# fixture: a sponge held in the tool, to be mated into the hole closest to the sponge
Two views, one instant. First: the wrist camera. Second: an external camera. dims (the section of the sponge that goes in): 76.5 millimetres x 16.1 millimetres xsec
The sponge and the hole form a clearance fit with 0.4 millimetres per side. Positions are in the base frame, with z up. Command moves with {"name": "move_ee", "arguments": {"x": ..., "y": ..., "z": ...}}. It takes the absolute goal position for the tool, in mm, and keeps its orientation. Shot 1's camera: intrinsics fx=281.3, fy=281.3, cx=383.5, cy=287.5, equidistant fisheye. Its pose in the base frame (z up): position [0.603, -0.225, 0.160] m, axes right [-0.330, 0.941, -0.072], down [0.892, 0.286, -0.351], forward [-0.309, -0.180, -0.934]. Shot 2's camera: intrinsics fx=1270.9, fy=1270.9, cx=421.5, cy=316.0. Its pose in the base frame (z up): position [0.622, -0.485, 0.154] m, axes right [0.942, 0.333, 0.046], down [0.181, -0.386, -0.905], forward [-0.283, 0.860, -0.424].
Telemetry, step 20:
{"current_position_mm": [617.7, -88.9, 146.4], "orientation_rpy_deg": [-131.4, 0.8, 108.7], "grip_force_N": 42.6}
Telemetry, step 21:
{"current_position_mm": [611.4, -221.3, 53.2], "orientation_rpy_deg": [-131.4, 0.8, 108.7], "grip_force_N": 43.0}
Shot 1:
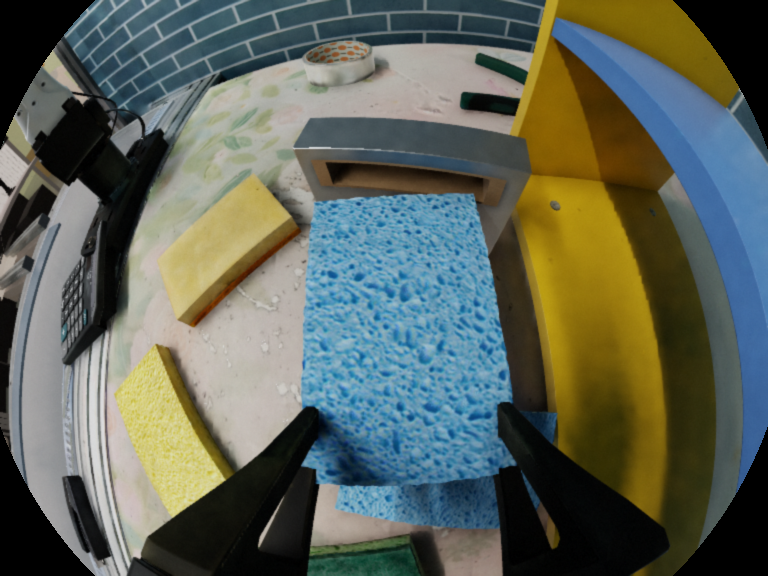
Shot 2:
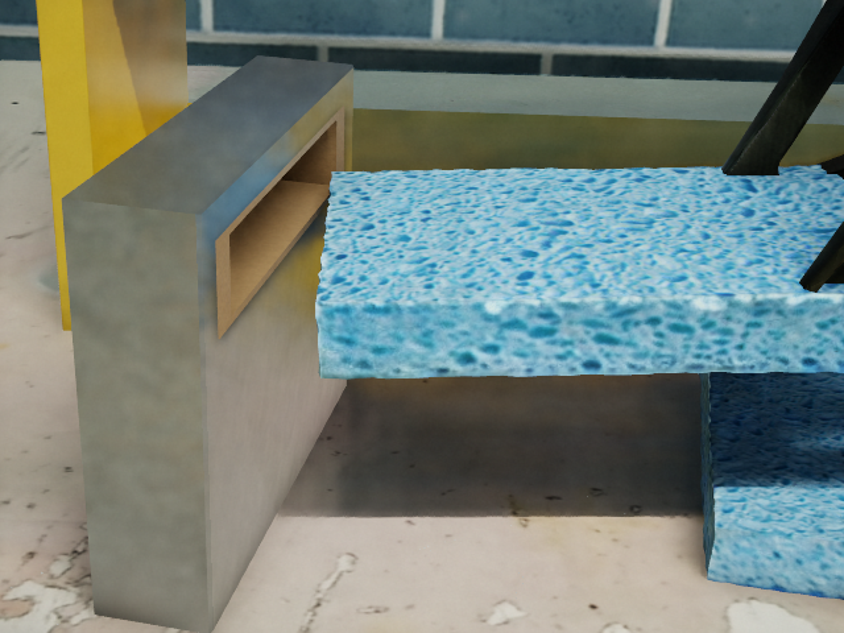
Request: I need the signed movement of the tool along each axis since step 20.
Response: [-6.3, -132.4, -93.2]

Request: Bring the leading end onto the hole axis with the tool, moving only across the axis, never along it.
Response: {"name": "move_ee", "arguments": {"x": 610.7, "y": -216.7, "z": 63.2}}

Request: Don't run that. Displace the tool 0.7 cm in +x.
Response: {"name": "move_ee", "arguments": {"x": 618.4, "y": -221.3, "z": 53.2}}
